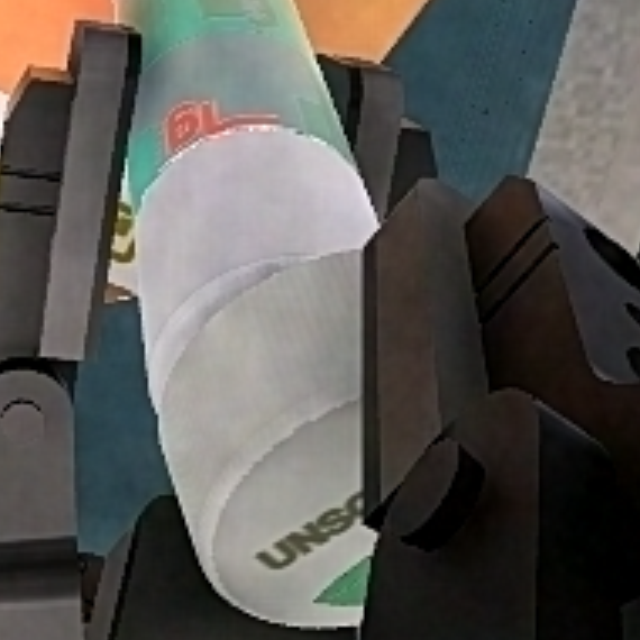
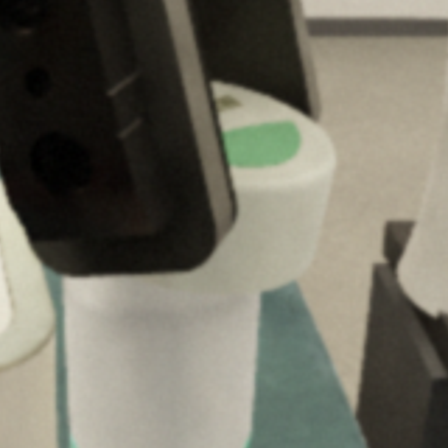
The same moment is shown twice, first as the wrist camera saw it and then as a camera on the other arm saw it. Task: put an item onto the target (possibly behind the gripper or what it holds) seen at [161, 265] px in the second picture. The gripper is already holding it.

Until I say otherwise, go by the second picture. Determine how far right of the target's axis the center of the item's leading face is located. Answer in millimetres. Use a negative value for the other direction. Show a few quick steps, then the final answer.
Leading end at [188, 225], target at [161, 265]
Gap along the axis ≈ 4.2 mm
Pushed straight on, it lands at [188, 256]
Its miss has a component of 26.4 px right
Scale that way ≈ 8.05 px/mm
Offset = 26.4 / 8.05 = 3.3 mm
Answer: 3.3
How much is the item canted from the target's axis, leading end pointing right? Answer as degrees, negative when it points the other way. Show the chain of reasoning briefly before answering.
Leading end at [188, 225]
10 mm back along its center line: [203, 152]
If it were straight, that would be at [189, 149]
The difference has a component of 13.2 px right
At about 8.38 px/mm, that's 13.2 / 8.38 = 1.6 mm
Its rear end leans asin(1.6 / 10) = 9° that way, so its leading end points left
Answer: -9
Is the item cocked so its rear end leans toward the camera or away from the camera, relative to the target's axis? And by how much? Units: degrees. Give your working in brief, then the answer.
If it were straight, the item would be seen about 65° from end-on
It's seen about 62° from end-on
Its rear end leans 65 - 62 = 3° toward the camera, so its leading end points away from the camera
Answer: toward, 3°
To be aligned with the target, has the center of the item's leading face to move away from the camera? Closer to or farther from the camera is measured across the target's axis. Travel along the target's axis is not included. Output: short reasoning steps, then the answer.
The second picture: leading end at [188, 225], target at [161, 265]
The first picture: leading end at [340, 391], target at [288, 380]
Let g be the gap along the axis, d the offset away from the second picture's camera, and s the offset to the right in the second picture
s ≈ 3.3 mm
In the second picture it looks 5.0 mm out along the axis: 0.89 g + 0.46 d - 0.01 s = 5.0
In the first picture it looks 1.9 mm out along the axis: 0.65 g - 0.69 d + 0.32 s = 1.9
Solving: g = 4.2 mm, d = 2.8 mm
Answer: no
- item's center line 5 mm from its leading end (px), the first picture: [358, 433]
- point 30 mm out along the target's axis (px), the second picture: [162, 26]
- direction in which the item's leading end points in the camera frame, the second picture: [-0.15, 0.83, 0.53]
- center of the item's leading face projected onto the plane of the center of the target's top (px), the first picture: [331, 361]
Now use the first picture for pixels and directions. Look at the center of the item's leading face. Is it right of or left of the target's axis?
right
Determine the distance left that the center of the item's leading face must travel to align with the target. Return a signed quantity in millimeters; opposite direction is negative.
4.1
